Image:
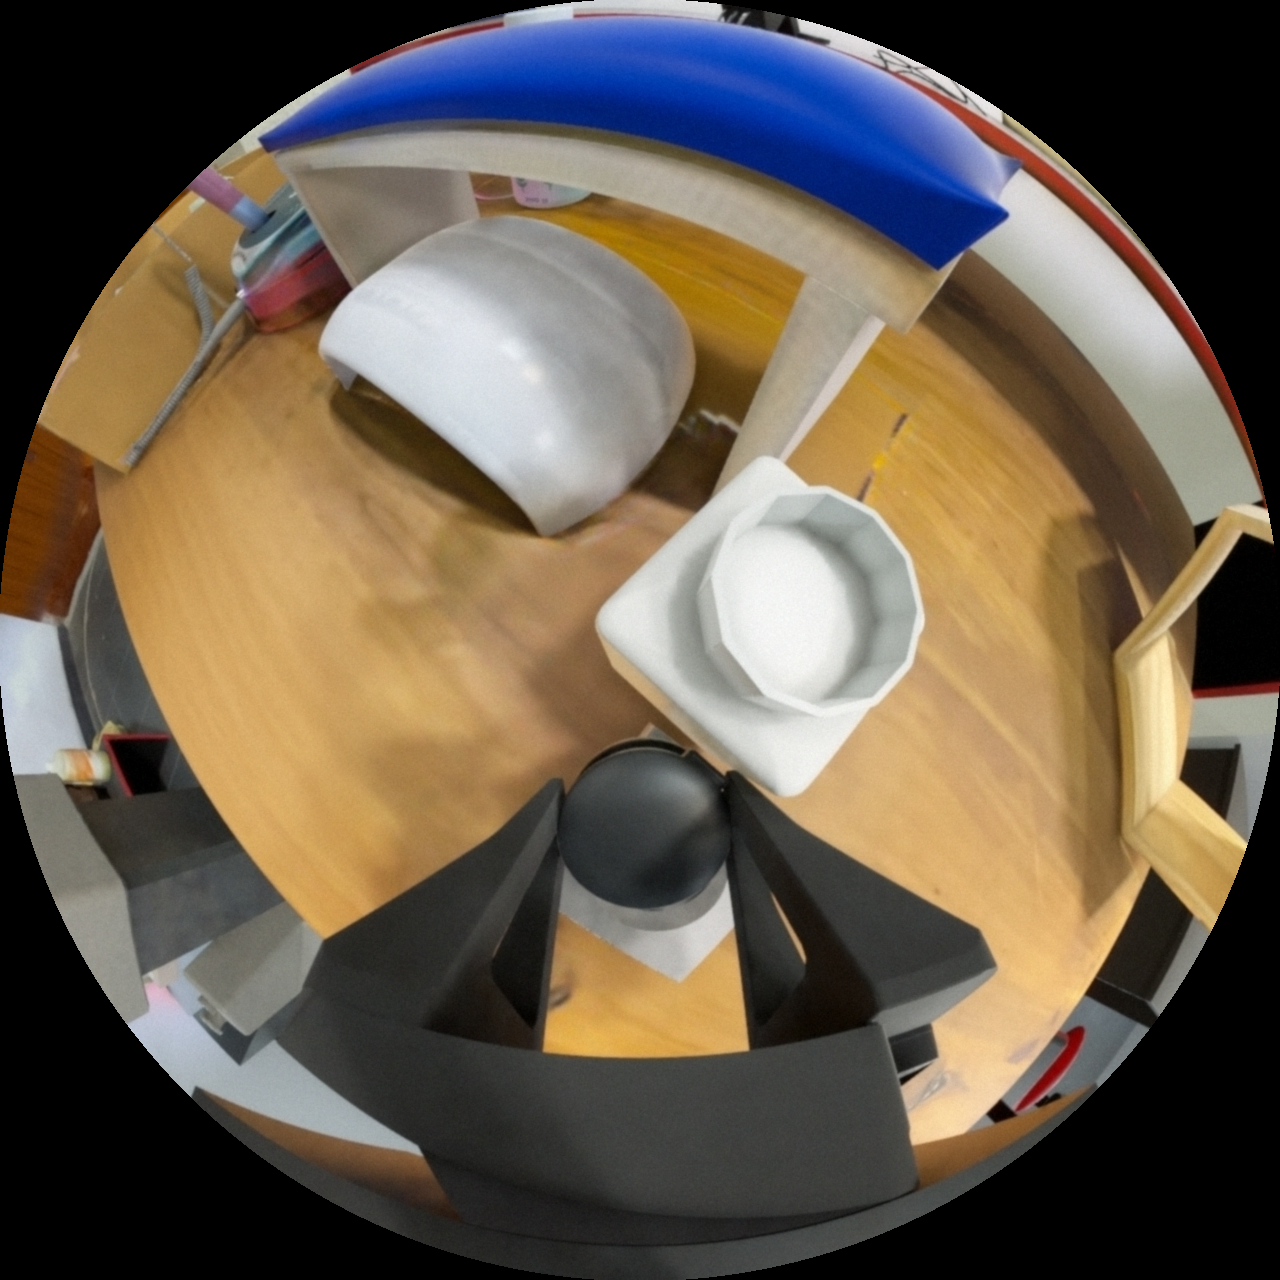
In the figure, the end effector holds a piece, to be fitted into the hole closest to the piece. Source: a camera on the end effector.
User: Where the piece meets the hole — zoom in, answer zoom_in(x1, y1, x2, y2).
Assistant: zoom_in(360, 530, 800, 970)
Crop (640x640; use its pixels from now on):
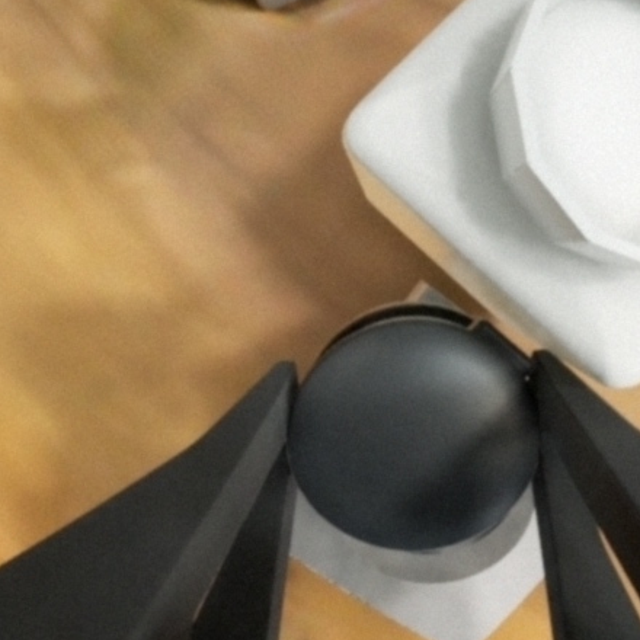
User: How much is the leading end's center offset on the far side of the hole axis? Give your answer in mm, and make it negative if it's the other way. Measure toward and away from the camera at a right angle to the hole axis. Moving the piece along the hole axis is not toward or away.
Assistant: -25.7
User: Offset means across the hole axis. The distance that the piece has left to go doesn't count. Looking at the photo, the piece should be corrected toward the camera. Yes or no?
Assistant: No
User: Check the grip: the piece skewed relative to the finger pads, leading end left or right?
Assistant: Left
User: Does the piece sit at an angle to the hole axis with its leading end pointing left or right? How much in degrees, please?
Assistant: 0 degrees
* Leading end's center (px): (413, 400)
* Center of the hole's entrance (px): (435, 501)
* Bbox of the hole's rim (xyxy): [333, 408, 535, 583]
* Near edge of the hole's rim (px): (415, 407)
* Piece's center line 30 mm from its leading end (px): (422, 441)
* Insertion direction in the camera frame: [-0.04, 0.13, 0.99]
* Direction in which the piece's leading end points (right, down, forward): [-0.04, 0.14, 0.99]
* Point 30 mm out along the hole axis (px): (449, 560)
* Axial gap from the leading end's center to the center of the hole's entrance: 3.6 mm
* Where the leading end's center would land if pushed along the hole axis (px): (412, 396)
